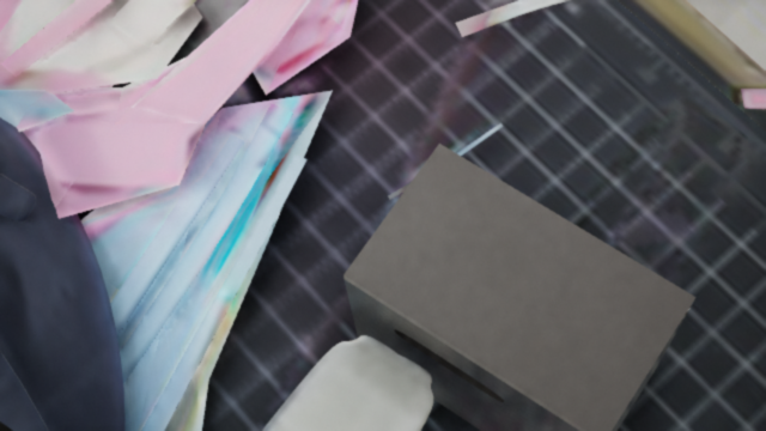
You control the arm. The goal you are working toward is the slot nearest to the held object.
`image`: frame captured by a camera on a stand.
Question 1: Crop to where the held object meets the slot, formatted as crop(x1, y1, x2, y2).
crop(260, 71, 620, 431)
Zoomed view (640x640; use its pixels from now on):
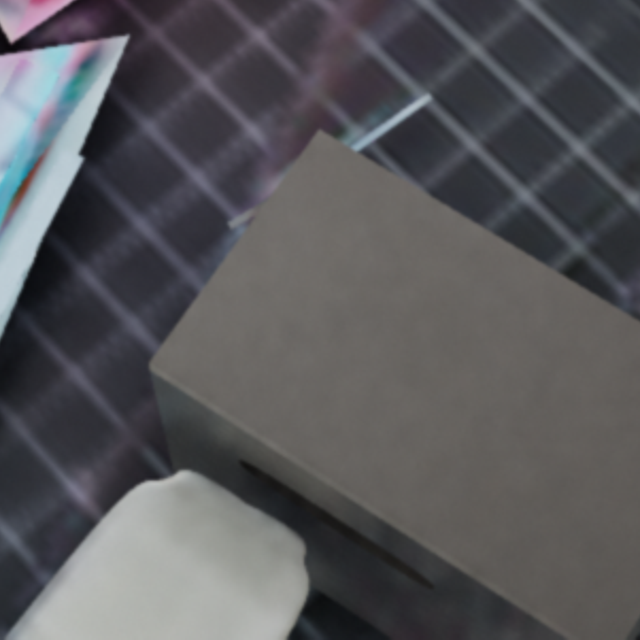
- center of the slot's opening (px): [335, 524]
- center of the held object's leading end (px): [247, 503]
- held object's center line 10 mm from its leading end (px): [198, 570]
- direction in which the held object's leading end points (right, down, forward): [0.54, -0.67, 0.51]
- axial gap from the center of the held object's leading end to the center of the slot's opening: 3.5 mm
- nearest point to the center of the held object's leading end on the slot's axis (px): [318, 549]
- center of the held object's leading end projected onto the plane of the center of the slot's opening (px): [265, 478]
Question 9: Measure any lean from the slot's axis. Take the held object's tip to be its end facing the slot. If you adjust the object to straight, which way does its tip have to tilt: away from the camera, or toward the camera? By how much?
Toward the camera, 15 degrees
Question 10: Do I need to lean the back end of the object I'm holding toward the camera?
No.
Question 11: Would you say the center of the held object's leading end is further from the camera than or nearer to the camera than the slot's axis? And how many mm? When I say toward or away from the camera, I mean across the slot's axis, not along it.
1.5 mm further
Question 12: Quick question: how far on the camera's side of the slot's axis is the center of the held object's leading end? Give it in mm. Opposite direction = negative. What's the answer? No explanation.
-1.5
